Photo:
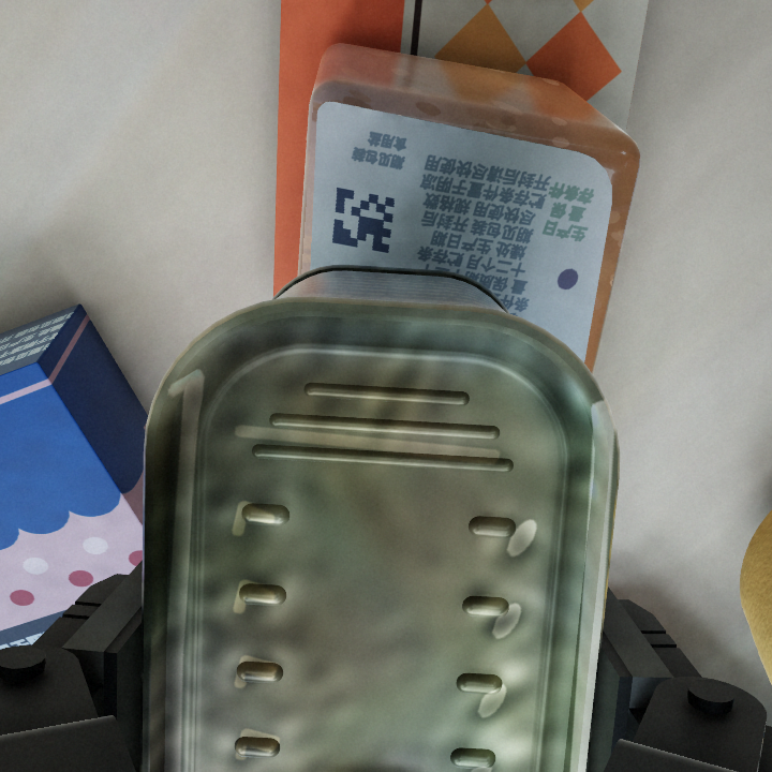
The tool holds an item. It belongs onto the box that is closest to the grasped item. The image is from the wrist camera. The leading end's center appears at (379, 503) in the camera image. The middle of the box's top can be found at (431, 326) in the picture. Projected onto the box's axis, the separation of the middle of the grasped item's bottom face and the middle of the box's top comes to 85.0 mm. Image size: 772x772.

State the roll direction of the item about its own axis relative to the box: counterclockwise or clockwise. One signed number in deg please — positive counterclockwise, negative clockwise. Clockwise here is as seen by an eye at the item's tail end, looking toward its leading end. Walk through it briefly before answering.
Across its leading end, its midline runs from (251, 496) to (507, 510)
Matched to the box, that would run from (251, 494) to (507, 512)
So it's rolled about 1° counterclockwise
Answer: +1
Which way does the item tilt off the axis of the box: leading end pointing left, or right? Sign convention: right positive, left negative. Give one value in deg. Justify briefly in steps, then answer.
Leading end at (379, 503)
50 mm back along its center line: (373, 603)
If it were straight, that would be at (368, 684)
The difference has a component of 5.3 px right
At about 6.35 px/mm, that's 5.3 / 6.35 = 0.8 mm
Its tail end leans asin(0.8 / 50) = 1° that way, so its leading end points left
Answer: -1
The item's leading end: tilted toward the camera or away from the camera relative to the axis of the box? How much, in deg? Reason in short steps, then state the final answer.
Leading end at (379, 503)
50 mm back along its center line: (373, 603)
If it were straight, that would be at (368, 684)
The difference has a component of 70.8 px toward the camera
At about 4.79 px/mm, that's 70.8 / 4.79 = 14.8 mm
Its tail end leans asin(14.8 / 50) = 17° that way, so its leading end points away from the camera
Answer: 17 degrees away
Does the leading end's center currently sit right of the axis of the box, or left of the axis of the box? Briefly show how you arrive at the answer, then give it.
Leading end at (379, 503), box at (431, 326)
Gap along the axis ≈ 85.0 mm
Pushed straight on, it lands at (390, 326)
Its miss has a component of 40.8 px left
Scale that way ≈ 3.58 px/mm
Offset = 40.8 / 3.58 = 11.4 mm
Answer: left
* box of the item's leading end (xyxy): [247, 264, 520, 720]
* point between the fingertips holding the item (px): (372, 619)
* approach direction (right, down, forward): [0.01, -0.48, 0.88]
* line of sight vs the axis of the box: 25 degrees
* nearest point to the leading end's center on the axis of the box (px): (435, 503)
